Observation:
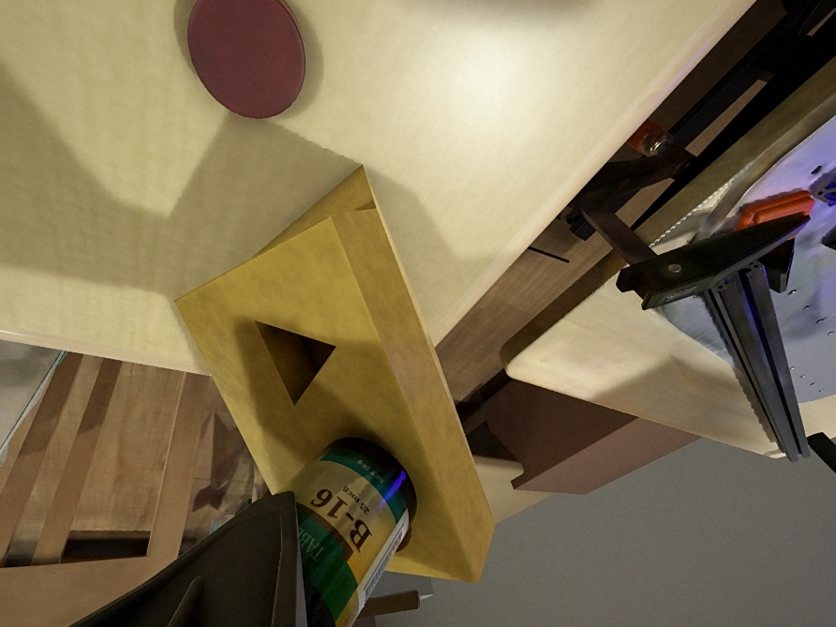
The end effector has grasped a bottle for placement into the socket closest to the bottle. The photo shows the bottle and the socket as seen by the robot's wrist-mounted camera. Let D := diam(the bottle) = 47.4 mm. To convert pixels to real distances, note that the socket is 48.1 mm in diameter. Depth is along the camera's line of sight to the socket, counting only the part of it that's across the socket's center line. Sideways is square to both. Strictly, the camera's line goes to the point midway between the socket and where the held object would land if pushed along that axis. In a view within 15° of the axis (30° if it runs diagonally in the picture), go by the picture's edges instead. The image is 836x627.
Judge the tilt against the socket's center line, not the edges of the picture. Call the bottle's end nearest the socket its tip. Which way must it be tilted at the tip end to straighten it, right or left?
left
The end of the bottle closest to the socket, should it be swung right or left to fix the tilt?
It should be swung left.
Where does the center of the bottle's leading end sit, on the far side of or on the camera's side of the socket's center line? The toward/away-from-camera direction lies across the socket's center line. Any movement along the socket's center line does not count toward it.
camera's side
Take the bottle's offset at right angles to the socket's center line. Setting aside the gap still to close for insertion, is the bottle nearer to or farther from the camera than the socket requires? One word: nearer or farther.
nearer
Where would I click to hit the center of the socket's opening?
x=363, y=511
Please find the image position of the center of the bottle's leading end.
x=369, y=482
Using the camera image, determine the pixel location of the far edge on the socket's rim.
x=345, y=535
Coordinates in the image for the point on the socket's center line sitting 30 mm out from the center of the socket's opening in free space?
x=325, y=565
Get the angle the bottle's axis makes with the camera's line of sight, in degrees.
50 degrees
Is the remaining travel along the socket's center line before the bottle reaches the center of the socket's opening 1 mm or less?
yes
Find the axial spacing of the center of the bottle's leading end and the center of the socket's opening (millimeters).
1 mm
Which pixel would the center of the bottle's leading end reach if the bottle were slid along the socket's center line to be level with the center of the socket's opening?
x=370, y=480
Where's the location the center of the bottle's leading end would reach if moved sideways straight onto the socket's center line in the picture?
x=362, y=512
